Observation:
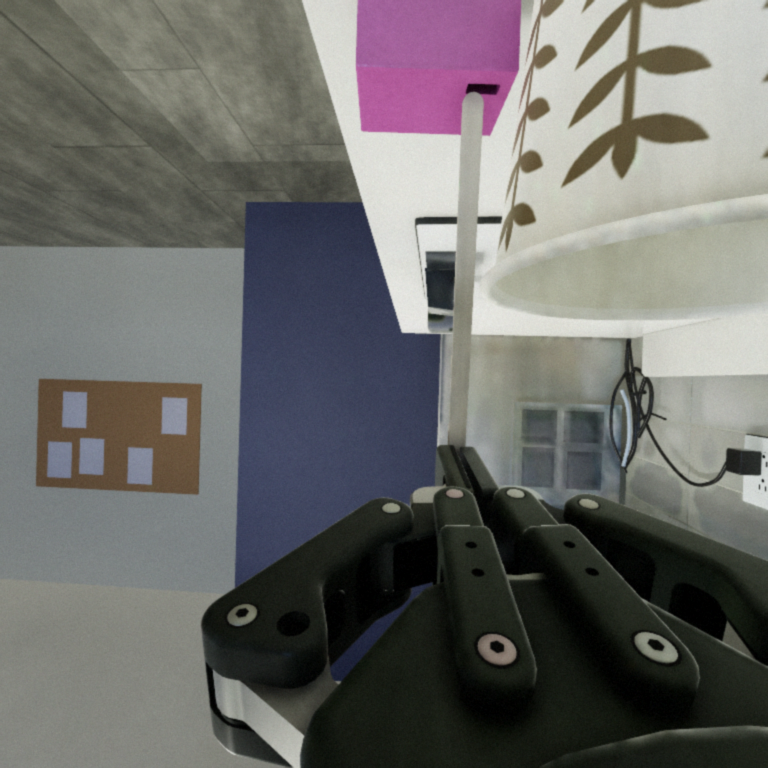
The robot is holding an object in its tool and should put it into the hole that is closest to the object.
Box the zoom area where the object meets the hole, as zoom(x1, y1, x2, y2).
zoom(390, 60, 550, 220)
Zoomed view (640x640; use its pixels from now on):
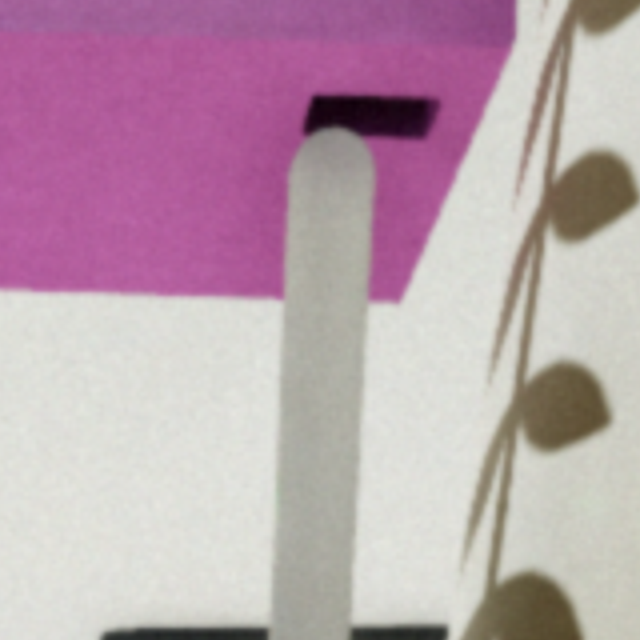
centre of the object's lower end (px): [334, 129]
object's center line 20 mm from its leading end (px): [320, 408]

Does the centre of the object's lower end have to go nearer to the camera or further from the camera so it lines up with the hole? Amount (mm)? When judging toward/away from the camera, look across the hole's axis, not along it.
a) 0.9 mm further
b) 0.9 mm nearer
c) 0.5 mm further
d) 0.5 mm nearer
a
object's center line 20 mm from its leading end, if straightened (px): [325, 385]
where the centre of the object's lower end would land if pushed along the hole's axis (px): [334, 112]

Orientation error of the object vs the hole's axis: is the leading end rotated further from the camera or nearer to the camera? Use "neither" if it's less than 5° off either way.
nearer

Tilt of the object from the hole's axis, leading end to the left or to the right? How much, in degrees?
1.2° right

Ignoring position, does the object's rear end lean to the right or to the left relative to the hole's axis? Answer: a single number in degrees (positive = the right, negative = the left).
-1.2
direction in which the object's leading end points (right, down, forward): [0.01, -0.97, -0.25]

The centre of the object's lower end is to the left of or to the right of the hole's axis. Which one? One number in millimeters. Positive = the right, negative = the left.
-2.8
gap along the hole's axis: 1.3 mm
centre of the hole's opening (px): [370, 117]
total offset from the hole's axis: 3.0 mm
